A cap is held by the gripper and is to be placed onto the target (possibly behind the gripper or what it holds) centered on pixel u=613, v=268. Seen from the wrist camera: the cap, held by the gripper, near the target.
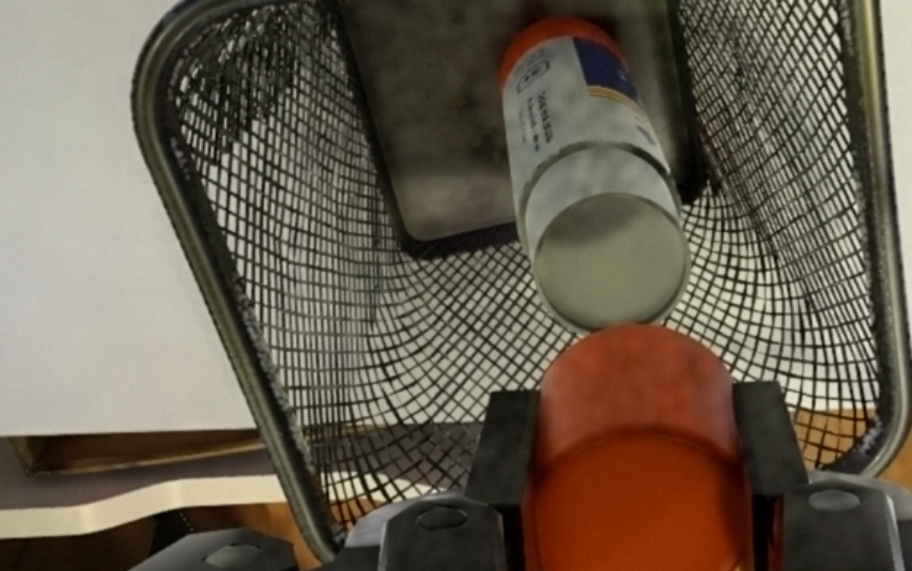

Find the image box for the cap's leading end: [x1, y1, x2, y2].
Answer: [534, 323, 740, 499]
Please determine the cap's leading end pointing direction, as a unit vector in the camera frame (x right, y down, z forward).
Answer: [-0.05, -0.53, 0.84]
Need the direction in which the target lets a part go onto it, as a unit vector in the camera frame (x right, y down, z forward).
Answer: [-0.15, -0.52, 0.84]
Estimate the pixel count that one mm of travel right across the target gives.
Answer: 6.7
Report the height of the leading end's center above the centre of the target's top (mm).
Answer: 30.5 mm
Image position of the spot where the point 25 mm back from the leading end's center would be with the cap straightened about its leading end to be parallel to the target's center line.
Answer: (664, 522)
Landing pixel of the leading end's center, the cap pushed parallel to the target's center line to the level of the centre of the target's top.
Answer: (613, 314)
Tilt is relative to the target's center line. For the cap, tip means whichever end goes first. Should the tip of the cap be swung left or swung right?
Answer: It should be swung left.
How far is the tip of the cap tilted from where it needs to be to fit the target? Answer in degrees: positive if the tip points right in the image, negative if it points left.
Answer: +6°
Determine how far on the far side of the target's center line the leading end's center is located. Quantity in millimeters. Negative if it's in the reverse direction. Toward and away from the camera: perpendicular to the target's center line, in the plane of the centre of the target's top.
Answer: 7.6
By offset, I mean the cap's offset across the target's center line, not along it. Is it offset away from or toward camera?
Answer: Away
